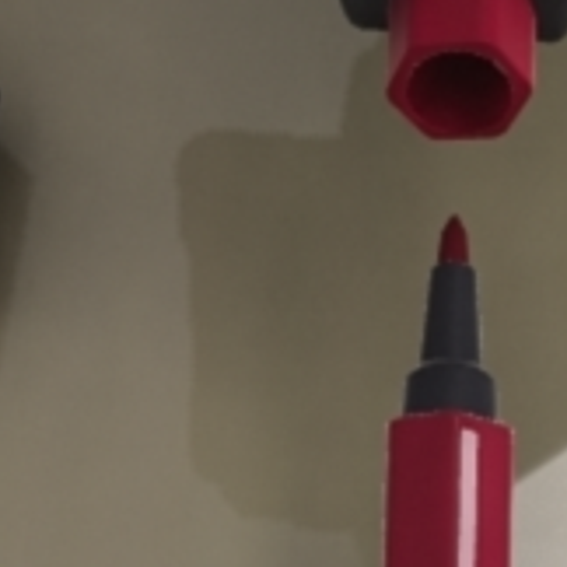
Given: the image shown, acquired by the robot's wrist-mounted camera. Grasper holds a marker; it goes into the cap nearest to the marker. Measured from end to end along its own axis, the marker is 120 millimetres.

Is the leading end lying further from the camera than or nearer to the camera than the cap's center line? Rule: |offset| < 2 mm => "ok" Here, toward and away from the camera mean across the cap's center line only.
Further
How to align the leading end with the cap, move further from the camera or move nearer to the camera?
Nearer
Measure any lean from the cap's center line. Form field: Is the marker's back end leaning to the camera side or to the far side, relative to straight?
The back end leans 11° to the far side.
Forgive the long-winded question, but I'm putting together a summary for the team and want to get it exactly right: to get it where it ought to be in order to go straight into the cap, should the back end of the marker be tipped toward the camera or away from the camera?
Toward
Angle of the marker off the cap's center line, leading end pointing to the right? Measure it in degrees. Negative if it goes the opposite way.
-1
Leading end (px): x=454, y=214
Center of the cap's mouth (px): x=459, y=94
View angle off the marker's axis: 64°
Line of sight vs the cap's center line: 48°
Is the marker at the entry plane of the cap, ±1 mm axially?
No
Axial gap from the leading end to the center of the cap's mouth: 7.7 mm
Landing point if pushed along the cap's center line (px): x=458, y=130
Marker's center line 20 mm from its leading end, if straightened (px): x=444, y=443
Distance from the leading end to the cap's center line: 3.9 mm
